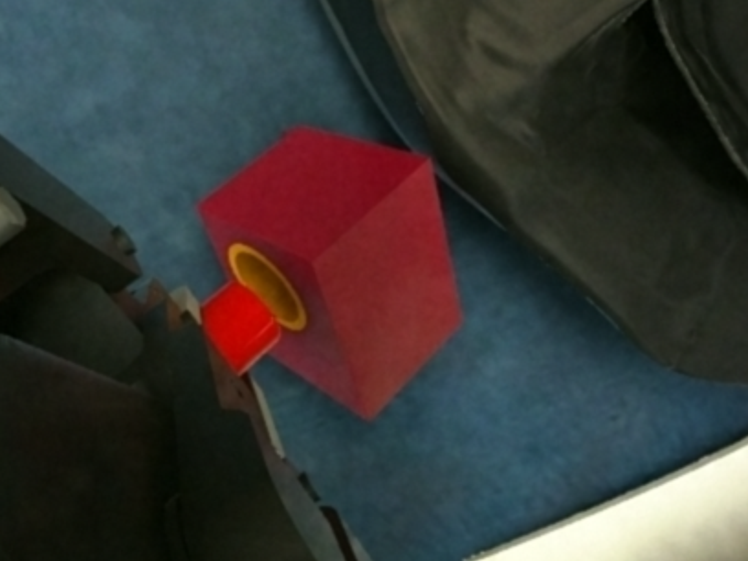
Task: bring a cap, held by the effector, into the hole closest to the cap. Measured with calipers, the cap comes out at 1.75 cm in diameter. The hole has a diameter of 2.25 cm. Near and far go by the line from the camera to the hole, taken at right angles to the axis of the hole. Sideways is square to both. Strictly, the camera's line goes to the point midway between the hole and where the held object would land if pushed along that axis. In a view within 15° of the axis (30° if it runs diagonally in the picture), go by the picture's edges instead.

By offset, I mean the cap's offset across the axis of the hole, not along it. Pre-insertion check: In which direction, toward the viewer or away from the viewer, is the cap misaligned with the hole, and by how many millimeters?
Toward the viewer, 10.5 mm
